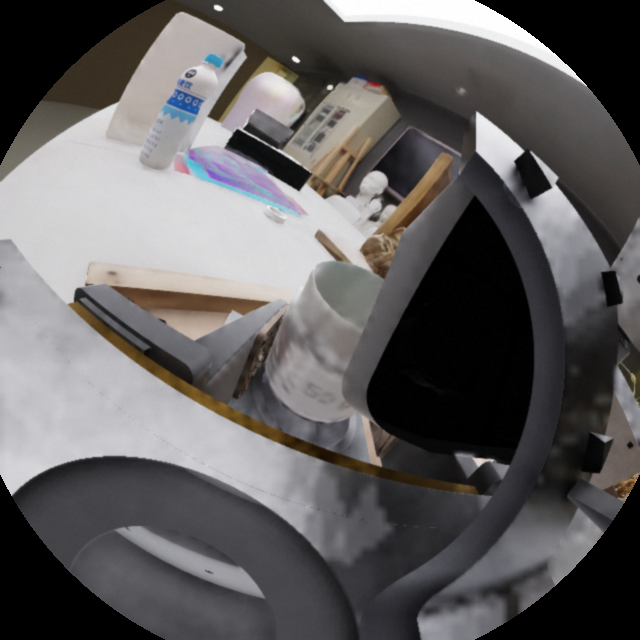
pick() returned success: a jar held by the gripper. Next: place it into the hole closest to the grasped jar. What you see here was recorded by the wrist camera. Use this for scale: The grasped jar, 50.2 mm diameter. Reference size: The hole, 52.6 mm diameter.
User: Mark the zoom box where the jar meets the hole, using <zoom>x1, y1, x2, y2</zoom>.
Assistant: <zoom>180, 250, 420, 490</zoom>
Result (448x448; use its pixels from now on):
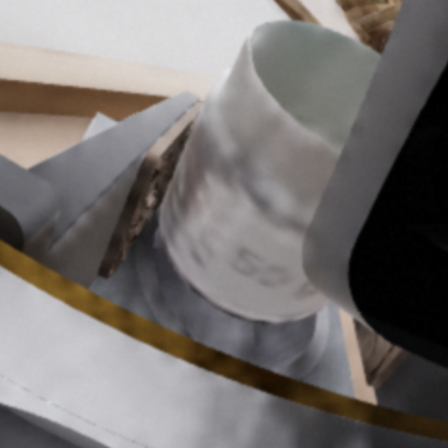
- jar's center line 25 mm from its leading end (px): (297, 174)
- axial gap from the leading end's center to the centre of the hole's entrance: 10 mm
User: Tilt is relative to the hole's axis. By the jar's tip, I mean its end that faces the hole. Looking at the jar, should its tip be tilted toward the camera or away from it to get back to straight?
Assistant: toward
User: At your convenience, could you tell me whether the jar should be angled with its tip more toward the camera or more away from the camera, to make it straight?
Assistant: Toward
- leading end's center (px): (254, 237)
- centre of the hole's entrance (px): (242, 276)
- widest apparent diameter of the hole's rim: 197 px
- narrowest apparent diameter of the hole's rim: 133 px
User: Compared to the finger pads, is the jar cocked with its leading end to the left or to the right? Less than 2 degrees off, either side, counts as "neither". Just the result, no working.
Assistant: neither
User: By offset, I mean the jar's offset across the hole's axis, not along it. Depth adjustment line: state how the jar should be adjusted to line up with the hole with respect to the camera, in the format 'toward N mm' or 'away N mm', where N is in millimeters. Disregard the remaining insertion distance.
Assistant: toward 2 mm
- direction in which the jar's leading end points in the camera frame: [-0.39, 0.70, 0.59]
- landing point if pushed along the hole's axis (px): (232, 256)
